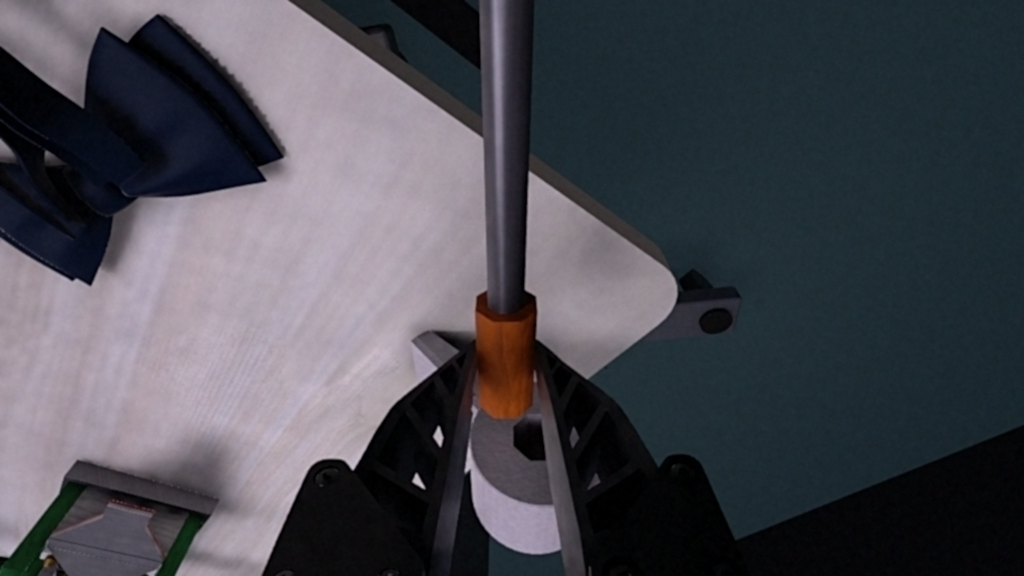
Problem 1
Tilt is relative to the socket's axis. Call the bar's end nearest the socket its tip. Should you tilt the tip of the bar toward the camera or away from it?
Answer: away
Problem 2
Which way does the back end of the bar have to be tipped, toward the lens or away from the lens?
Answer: Toward the lens
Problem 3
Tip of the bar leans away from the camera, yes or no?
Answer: No
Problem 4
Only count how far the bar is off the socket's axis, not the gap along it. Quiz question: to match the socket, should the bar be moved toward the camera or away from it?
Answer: Away from it
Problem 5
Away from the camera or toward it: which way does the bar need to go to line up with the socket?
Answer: away
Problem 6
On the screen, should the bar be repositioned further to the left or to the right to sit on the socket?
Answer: It should be repositioned further to the right.
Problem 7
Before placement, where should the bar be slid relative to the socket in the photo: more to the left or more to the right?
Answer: It should be slid more to the right.
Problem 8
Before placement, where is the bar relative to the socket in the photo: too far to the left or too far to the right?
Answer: It's too far to the left.
